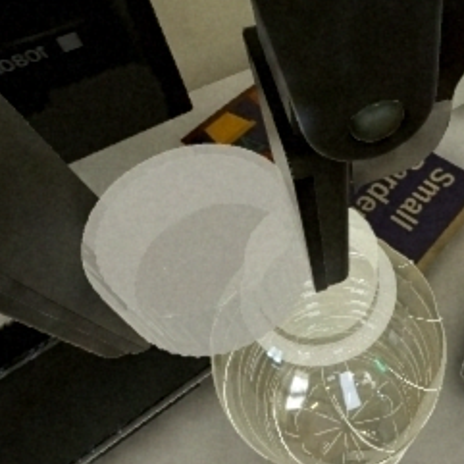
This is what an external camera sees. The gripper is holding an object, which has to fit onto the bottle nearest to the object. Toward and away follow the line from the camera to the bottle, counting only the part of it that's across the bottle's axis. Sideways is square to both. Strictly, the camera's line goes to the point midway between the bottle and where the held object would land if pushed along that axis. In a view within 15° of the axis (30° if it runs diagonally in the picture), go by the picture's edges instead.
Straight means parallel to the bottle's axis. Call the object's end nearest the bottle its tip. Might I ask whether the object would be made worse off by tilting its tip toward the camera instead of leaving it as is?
Yes
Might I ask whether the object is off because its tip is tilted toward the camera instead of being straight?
Yes
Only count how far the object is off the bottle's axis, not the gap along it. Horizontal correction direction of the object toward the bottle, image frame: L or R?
R
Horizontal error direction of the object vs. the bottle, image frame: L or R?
L
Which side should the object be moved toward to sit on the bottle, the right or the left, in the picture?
right
